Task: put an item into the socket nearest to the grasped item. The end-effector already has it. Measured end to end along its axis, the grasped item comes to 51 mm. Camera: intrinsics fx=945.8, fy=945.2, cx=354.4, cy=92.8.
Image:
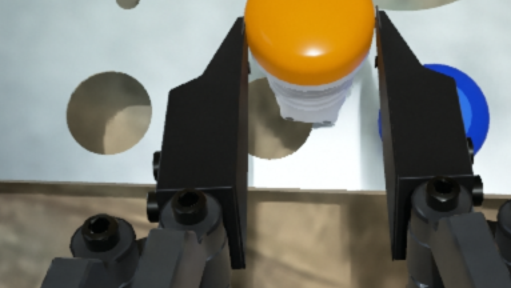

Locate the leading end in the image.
(311, 103)
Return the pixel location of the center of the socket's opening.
(271, 117)
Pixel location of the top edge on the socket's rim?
(271, 76)
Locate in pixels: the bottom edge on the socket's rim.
(270, 160)
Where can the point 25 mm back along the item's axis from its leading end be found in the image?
(310, 60)
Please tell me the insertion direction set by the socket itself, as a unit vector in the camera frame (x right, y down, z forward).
[-0.04, 0.20, 0.98]
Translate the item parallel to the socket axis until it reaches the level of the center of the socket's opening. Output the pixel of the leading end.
(311, 105)
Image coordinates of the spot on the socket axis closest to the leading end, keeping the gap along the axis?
(270, 115)
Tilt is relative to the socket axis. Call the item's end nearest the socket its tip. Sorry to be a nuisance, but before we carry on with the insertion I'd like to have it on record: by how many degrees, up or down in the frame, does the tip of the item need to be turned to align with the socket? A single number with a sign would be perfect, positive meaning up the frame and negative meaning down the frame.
+12°
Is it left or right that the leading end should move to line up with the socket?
left
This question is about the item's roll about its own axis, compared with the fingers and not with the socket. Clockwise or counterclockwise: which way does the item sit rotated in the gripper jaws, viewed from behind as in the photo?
Clockwise
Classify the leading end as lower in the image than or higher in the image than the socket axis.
higher
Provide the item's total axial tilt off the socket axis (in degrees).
12
